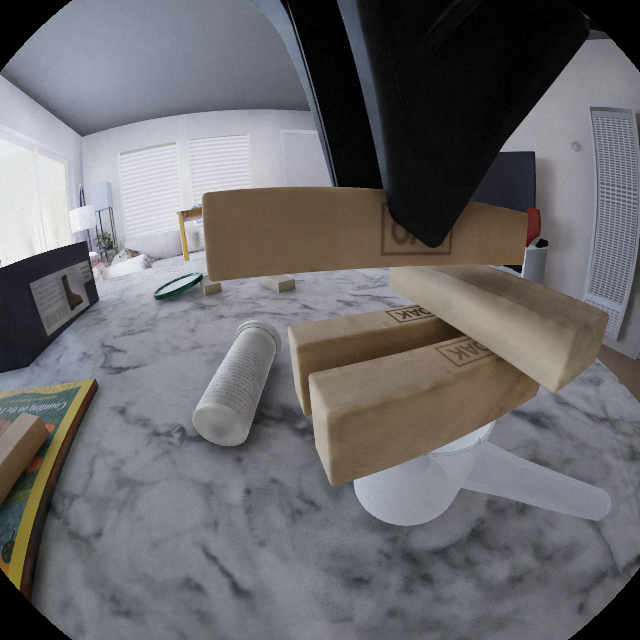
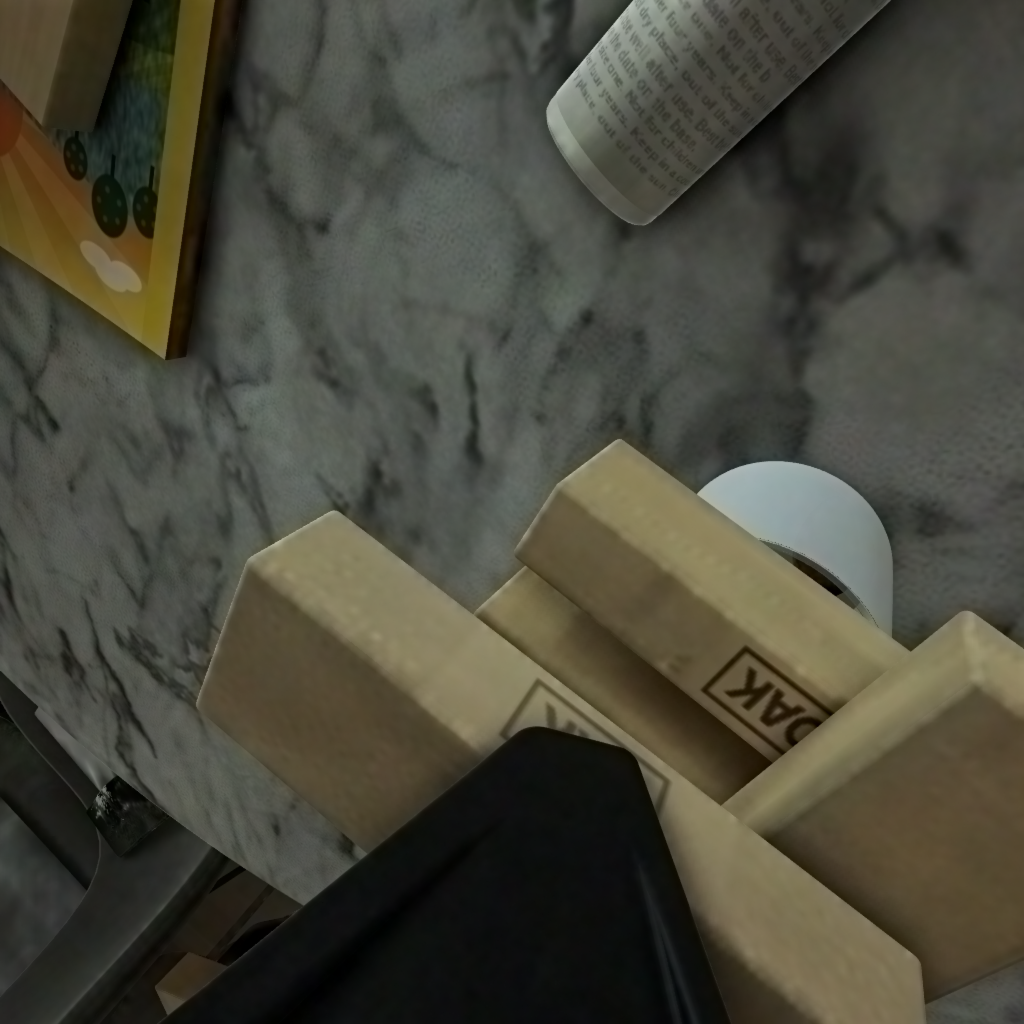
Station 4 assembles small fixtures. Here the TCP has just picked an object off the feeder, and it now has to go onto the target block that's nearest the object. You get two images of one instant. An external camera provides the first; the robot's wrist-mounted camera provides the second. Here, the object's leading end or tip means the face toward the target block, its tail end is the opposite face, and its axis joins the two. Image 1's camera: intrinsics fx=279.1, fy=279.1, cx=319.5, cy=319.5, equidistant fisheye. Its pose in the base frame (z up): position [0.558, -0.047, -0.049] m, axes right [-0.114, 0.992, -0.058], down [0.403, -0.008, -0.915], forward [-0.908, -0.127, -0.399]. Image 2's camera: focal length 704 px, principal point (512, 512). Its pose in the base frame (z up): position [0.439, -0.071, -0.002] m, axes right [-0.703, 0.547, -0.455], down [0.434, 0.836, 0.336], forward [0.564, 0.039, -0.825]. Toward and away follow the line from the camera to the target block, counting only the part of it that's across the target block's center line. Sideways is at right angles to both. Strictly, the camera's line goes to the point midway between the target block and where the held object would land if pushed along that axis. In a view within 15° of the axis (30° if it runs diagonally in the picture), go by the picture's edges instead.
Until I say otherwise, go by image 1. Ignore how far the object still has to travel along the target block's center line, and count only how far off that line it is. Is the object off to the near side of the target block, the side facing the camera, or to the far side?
near
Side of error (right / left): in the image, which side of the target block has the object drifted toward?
Right
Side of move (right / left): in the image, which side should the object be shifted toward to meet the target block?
Left
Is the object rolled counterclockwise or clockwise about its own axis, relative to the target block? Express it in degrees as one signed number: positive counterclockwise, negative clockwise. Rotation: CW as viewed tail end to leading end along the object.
0
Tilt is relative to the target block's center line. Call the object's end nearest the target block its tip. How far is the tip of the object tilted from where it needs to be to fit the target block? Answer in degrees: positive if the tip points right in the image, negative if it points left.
-2°
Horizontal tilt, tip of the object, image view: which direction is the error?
Left
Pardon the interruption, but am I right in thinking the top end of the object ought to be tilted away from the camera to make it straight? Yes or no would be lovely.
No
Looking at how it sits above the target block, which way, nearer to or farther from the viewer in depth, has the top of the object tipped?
Away from the viewer
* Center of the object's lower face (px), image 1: (386, 256)
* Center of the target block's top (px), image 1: (364, 321)
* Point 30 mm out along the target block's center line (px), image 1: (363, 216)
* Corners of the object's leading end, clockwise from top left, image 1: (218, 259), (464, 249), (524, 265), (207, 283)
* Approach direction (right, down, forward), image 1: [0.06, 0.92, 0.40]
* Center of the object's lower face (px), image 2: (553, 777)
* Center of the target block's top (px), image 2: (663, 622)
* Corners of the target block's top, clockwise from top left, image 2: (558, 479), (847, 700), (768, 765), (508, 557)
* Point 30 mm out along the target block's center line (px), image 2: (575, 769)
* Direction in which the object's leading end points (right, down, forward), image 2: [0.41, -0.35, 0.84]
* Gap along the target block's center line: 21.3 mm
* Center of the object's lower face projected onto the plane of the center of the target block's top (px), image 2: (615, 678)
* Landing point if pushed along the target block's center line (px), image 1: (384, 339)
